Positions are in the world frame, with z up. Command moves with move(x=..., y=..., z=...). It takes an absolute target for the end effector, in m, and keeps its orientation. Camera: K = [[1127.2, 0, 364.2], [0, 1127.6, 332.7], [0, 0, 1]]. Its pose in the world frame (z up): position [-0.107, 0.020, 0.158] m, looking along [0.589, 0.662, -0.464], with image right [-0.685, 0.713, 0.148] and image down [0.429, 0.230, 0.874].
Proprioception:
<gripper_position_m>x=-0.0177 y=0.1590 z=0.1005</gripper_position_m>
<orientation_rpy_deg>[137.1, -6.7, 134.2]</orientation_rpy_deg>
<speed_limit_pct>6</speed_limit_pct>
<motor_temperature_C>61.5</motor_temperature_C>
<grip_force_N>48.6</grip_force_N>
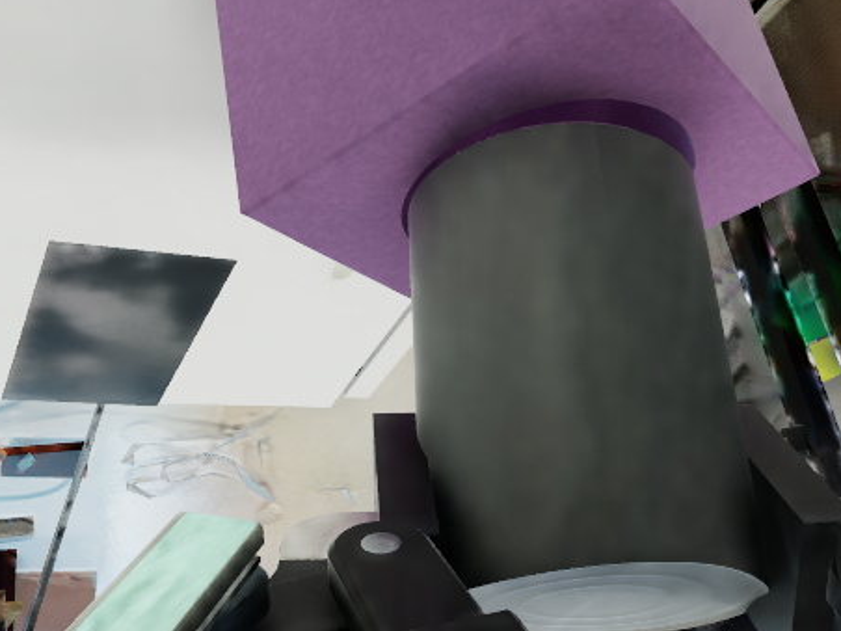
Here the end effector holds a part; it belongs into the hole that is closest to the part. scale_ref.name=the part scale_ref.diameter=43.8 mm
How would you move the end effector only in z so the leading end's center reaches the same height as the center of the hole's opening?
move(x=-0.0177, y=0.1590, z=0.0954)
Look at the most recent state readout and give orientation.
[137.1, -6.7, 134.2]
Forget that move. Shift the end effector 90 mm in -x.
move(x=-0.1077, y=0.1590, z=0.1005)
